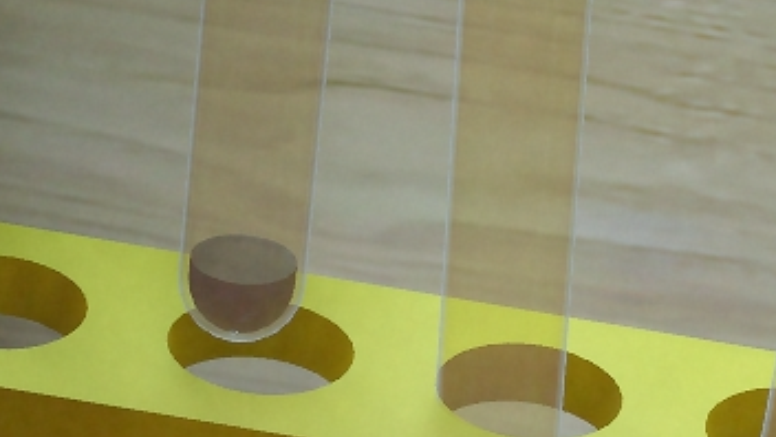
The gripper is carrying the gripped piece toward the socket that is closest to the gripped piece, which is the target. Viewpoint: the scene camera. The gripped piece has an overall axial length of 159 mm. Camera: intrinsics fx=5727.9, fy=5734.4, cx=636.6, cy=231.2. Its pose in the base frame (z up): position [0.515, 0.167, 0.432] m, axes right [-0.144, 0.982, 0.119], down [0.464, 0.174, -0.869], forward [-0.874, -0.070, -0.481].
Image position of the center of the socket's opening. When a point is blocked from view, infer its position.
(260, 346)
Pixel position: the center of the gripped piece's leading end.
(236, 334)
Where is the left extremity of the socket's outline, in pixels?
(166, 337)
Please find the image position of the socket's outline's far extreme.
(265, 299)
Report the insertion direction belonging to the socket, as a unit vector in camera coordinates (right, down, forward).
[-0.12, 0.87, 0.48]
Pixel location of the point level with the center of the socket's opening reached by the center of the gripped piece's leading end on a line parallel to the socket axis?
(235, 349)
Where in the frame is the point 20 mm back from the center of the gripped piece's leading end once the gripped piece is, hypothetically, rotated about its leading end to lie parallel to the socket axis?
(251, 186)
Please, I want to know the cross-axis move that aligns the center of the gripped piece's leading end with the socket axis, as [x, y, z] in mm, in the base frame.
[-1.6, 2.7, 0.0]
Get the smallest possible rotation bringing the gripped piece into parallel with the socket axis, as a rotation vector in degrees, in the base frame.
[-1, 2, 0]
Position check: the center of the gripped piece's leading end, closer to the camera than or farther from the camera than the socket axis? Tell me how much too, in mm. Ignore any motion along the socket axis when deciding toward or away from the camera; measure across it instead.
1 mm closer
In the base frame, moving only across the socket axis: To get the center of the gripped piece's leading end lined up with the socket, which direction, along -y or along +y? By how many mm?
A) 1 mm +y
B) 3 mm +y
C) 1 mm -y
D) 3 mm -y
B
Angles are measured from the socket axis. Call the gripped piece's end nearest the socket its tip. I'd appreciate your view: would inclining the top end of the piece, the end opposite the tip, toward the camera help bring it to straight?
Yes
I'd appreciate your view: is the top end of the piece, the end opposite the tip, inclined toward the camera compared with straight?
No
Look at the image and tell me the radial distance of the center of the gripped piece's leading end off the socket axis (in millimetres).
3
